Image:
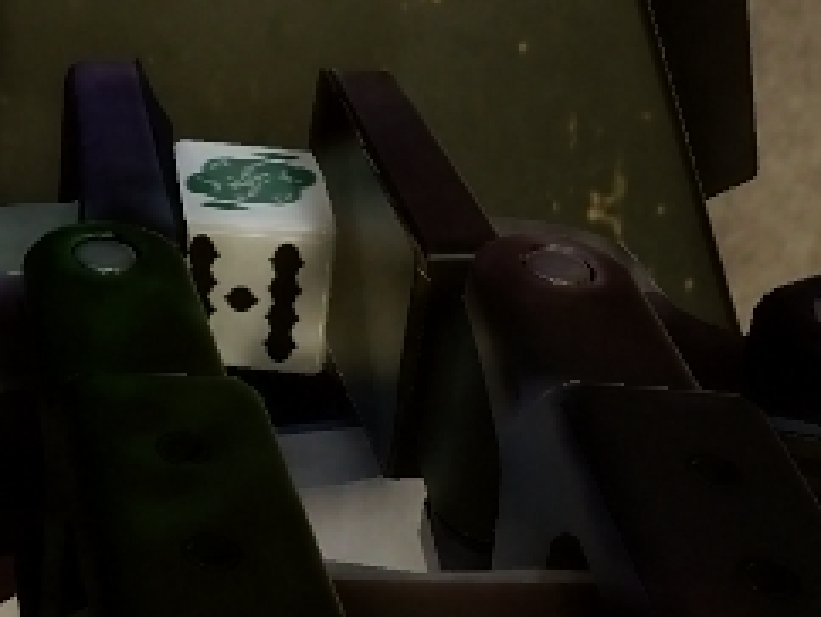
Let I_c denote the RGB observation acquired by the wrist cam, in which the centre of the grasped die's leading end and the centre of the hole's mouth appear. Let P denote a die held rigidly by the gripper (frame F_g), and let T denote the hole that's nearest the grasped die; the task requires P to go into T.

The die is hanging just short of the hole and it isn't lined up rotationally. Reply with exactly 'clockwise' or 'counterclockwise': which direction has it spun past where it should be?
clockwise
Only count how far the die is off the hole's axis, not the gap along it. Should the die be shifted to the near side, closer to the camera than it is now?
Yes
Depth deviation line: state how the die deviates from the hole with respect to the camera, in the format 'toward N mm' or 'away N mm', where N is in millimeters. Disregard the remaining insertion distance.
away 4.6 mm
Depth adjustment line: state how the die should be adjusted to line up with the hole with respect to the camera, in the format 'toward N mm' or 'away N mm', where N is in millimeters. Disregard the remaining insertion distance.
toward 4.6 mm
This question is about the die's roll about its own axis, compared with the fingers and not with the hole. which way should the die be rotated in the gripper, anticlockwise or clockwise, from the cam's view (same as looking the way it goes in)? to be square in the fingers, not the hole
anticlockwise
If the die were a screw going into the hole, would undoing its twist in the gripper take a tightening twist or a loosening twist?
It would take a loosening twist of 11 degrees.
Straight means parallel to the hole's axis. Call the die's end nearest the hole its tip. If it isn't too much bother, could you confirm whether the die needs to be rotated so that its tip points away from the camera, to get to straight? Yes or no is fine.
No
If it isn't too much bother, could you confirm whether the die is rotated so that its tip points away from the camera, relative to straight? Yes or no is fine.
Yes
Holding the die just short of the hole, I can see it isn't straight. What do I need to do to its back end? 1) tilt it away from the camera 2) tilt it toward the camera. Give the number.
1
